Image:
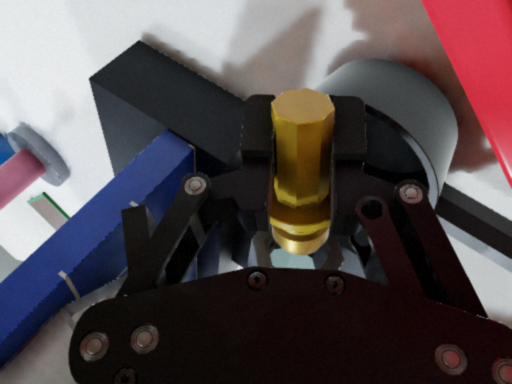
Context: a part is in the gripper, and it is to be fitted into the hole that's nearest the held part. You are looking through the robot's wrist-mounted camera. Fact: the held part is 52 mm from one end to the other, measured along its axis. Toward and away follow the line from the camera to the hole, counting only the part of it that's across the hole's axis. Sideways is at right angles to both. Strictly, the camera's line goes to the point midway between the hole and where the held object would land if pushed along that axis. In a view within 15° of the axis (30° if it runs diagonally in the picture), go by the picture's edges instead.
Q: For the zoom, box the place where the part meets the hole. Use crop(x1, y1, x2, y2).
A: crop(200, 60, 490, 350)
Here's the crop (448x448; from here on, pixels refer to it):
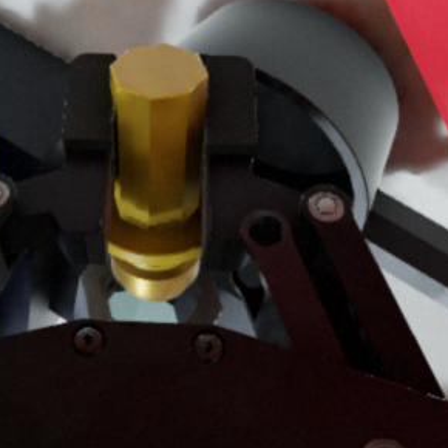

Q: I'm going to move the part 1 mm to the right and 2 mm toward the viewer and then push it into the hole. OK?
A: Not yet. Tilt the part's tail end 12° to the right and 9° toward the viewer, pivoting on its leading end. Then make that move, and guide it straight in.

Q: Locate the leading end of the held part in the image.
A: (154, 275)

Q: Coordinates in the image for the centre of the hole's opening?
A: (152, 291)

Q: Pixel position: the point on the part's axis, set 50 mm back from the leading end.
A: (158, 79)

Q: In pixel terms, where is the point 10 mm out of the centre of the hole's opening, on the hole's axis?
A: (160, 269)

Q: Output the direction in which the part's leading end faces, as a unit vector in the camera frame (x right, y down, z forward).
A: [0.05, 0.71, 0.70]

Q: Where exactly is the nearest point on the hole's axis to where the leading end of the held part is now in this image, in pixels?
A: (155, 283)

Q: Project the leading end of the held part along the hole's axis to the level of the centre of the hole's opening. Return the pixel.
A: (151, 282)
